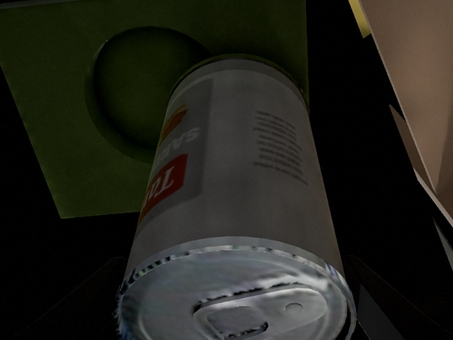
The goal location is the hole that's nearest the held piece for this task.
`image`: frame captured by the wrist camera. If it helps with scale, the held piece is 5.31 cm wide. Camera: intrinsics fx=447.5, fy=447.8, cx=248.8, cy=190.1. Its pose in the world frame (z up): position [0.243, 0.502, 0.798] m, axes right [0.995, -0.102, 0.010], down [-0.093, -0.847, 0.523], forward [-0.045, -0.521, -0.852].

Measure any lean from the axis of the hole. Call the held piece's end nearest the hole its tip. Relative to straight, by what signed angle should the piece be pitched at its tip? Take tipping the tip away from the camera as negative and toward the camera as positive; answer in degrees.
-7.7°
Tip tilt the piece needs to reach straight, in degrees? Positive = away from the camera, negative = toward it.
+7.7°
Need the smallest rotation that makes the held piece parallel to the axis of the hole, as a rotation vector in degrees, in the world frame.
[-8, 1, 0]
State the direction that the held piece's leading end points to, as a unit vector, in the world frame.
[0.01, 0.14, -0.99]
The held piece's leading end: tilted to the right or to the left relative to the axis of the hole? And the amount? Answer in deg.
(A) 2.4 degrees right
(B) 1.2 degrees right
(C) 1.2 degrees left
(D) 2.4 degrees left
D
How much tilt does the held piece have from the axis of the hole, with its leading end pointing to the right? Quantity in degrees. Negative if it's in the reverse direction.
-2.4
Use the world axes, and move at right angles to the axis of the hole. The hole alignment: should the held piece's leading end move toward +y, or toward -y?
+y
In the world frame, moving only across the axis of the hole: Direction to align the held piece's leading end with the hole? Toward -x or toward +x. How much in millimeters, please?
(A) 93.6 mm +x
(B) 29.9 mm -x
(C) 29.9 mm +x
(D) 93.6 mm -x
B
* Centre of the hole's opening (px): [158, 101]
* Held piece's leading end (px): [237, 122]
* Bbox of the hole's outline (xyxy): [84, 26, 230, 165]
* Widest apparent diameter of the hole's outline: 151 px
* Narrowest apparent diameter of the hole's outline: 134 px
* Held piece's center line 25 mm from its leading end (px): [236, 162]
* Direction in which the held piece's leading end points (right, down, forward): [-0.01, -0.64, 0.77]
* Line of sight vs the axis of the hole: 22.8 degrees
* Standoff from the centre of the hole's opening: 10.1 mm
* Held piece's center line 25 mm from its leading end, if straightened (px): [236, 153]
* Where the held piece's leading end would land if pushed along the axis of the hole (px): [237, 112]
